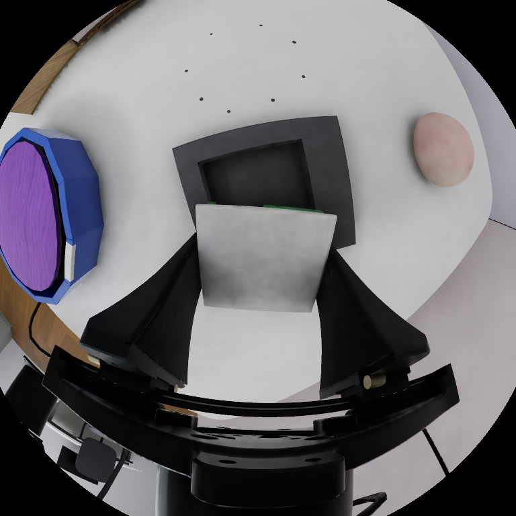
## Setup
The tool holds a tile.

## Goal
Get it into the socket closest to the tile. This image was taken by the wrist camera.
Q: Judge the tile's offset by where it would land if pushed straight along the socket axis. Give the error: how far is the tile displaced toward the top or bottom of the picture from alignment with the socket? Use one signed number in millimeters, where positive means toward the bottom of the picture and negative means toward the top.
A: +30.5 mm
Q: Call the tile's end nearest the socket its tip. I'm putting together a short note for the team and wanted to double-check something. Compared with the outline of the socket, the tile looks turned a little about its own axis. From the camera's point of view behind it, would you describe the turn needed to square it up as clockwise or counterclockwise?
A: Counterclockwise
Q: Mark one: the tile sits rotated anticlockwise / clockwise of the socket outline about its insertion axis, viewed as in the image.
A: clockwise
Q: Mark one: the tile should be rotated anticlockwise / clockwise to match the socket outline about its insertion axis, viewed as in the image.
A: anticlockwise
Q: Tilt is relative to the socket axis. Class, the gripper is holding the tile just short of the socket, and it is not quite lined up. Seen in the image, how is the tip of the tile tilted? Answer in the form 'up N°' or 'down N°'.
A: up 6.7°
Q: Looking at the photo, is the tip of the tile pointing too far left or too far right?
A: It's pointing too far right.
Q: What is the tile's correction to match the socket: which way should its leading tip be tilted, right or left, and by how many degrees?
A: Left, 6.3 degrees
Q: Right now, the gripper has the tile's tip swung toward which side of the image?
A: Right
